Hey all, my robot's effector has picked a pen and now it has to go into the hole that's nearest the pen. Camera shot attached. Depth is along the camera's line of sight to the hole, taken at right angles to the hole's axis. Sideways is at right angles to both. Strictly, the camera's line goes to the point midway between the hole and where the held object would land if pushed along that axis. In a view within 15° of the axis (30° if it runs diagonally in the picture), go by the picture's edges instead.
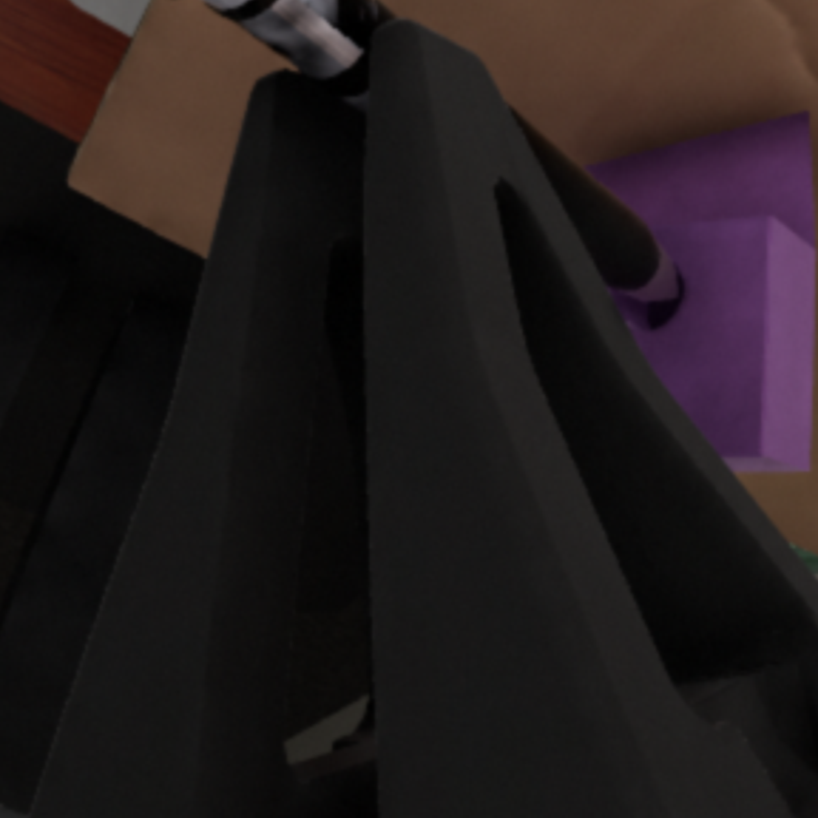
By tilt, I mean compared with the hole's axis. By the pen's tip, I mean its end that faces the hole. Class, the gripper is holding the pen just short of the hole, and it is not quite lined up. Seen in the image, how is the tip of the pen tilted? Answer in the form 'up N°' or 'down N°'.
down 4°

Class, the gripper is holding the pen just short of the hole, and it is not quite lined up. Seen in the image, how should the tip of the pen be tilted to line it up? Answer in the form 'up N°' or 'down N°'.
up 4°

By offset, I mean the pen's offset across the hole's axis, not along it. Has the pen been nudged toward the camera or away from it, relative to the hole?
Toward it

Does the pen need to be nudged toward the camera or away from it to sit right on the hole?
Away from it
